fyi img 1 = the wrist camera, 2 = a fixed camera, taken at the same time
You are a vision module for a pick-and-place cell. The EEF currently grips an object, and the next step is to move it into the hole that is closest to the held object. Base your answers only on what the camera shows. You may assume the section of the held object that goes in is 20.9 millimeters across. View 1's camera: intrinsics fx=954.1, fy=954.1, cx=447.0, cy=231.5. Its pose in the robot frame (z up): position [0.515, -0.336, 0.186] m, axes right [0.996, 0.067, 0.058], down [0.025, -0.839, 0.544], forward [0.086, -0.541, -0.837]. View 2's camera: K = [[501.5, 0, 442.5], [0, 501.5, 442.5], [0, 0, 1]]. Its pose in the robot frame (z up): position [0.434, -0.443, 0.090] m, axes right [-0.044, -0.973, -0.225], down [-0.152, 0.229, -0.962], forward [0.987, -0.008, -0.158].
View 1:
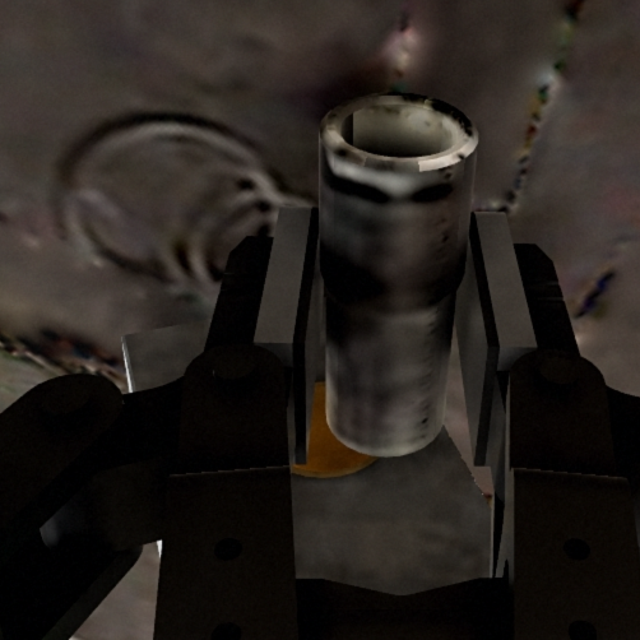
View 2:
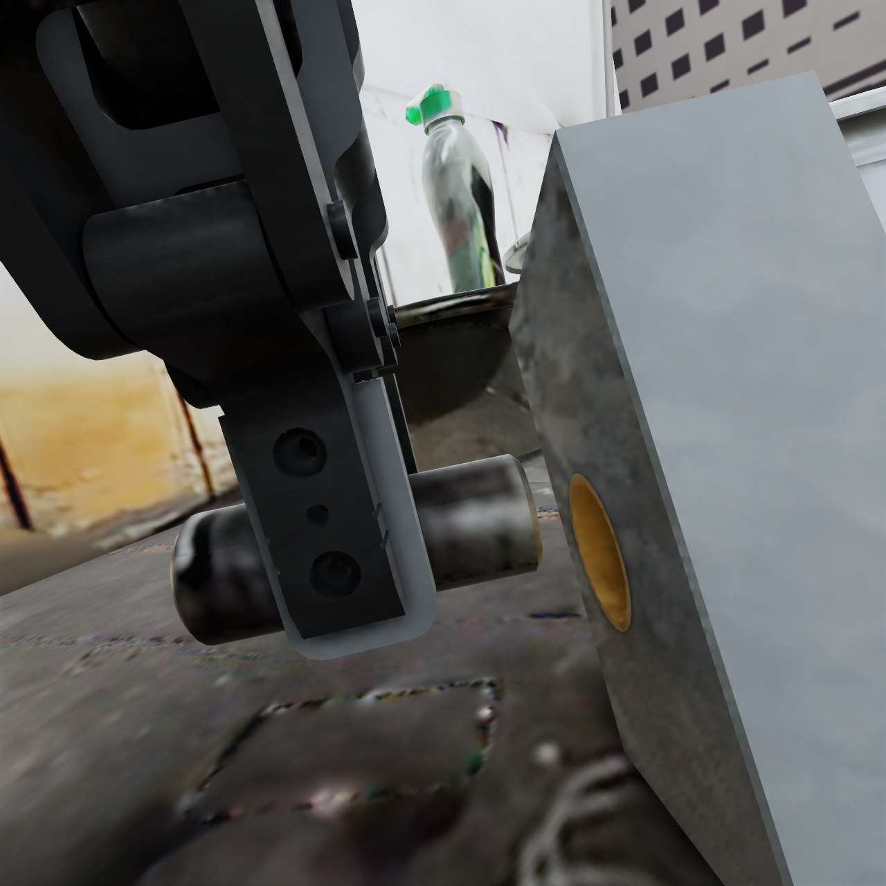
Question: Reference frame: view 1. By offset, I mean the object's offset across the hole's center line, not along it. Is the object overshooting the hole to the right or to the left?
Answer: right

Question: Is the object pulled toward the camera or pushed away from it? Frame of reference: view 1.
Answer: pulled

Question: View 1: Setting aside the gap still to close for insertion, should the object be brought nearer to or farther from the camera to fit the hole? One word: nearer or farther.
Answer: farther

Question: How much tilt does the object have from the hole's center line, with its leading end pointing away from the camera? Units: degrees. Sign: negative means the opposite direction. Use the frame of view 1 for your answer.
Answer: 1

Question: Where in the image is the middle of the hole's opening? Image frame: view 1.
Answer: (325, 426)

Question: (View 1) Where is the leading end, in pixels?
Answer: (385, 416)

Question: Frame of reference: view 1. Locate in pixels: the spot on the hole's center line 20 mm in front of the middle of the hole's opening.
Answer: (325, 343)

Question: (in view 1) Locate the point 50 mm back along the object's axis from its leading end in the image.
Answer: (397, 175)

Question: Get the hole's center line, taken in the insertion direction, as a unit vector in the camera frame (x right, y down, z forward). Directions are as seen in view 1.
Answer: [-0.07, 0.84, 0.54]

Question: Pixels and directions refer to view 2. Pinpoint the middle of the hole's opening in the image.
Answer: (596, 549)

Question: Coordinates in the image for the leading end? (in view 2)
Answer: (527, 510)

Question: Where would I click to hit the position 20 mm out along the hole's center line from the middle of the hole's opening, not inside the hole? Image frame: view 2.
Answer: (473, 579)

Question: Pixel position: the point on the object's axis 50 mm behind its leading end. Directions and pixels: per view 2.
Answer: (251, 568)

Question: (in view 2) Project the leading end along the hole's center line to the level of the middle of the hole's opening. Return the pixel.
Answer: (569, 500)

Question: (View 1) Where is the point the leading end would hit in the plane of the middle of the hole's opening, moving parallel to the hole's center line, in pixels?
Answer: (383, 448)

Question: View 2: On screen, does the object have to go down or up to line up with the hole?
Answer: Down

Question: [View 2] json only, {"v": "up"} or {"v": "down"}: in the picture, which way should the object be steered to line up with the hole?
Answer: {"v": "down"}
